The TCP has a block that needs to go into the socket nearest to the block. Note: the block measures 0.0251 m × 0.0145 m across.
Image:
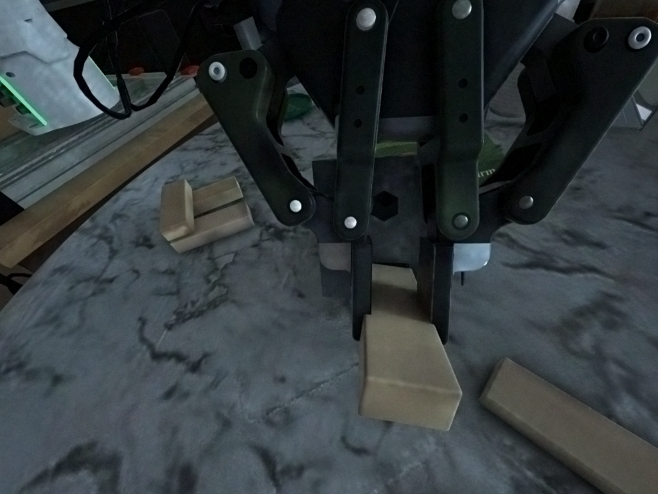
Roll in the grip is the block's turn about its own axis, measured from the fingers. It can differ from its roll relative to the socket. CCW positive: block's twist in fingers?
-8°
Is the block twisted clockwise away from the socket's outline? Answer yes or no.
Yes
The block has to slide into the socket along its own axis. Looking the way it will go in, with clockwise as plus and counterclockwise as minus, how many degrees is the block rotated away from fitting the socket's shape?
+9°
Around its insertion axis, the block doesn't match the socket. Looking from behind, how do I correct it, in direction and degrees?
Counter-clockwise by 9°
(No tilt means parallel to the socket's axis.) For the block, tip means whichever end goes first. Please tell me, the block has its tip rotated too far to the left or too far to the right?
Too far to the left.
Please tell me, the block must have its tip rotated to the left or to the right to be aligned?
To the right.
